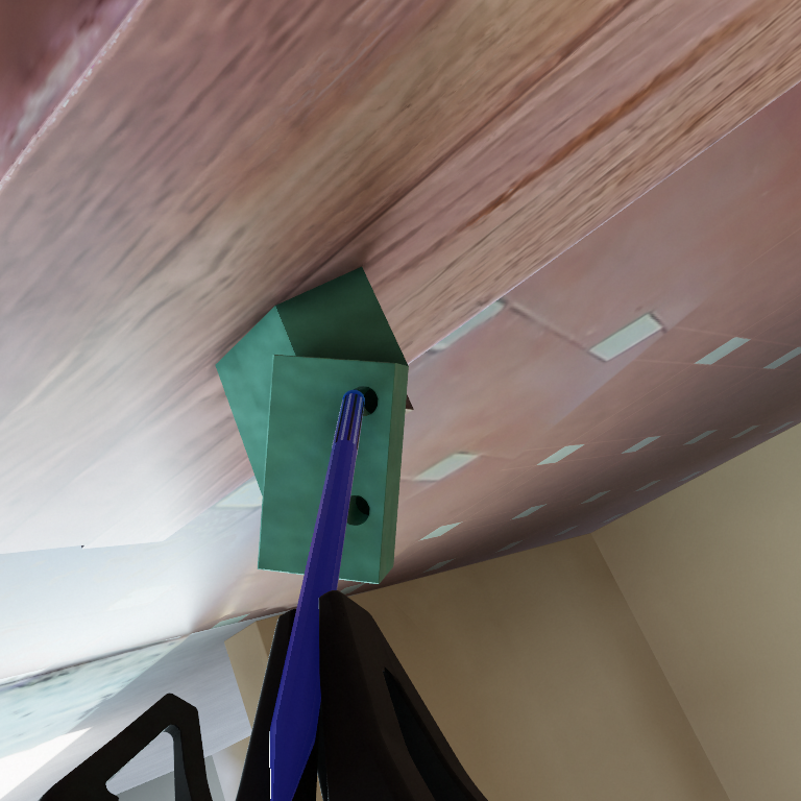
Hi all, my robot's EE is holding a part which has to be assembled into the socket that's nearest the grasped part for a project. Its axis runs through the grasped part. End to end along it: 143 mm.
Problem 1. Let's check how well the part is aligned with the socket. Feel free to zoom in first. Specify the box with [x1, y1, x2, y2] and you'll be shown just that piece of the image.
[300, 330, 410, 440]
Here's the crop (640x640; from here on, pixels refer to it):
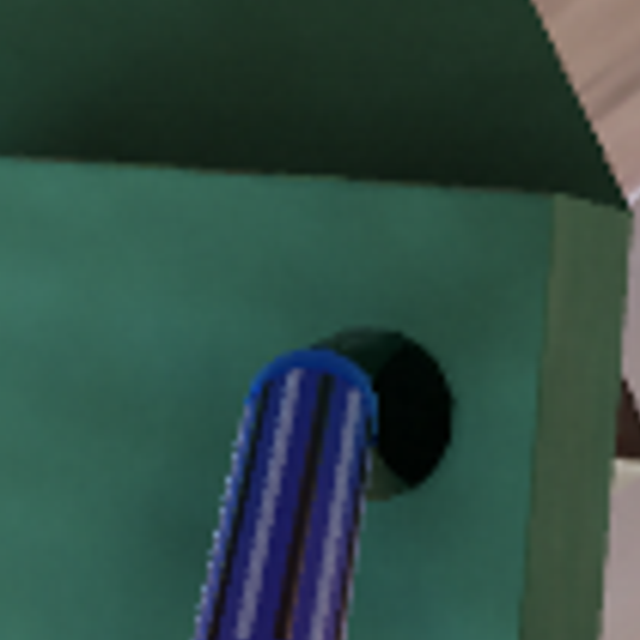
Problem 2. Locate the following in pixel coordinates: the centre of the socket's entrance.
(366, 414)
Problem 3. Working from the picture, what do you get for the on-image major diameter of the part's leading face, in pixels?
131 px
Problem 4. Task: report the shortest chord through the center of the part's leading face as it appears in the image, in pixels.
118 px
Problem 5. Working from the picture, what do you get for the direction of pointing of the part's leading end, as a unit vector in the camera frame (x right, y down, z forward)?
[0.01, -0.37, 0.93]
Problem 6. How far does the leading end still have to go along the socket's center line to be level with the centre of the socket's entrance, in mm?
Unclear from nearly end-on: about 0 to 14 mm. A side view would settle it.
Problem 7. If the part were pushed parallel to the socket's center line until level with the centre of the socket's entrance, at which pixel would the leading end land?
(329, 398)
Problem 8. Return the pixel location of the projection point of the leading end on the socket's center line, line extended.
(352, 414)
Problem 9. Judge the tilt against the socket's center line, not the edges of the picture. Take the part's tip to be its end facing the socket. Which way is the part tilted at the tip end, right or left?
Left
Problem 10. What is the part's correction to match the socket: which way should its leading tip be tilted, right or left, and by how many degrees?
Right, 9 degrees
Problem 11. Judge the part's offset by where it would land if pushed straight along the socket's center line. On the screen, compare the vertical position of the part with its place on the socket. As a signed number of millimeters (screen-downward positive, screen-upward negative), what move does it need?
+0.9 mm
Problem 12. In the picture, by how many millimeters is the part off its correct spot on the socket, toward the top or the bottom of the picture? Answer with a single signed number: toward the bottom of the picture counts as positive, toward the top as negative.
-0.9 mm
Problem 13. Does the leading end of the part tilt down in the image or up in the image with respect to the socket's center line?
Up
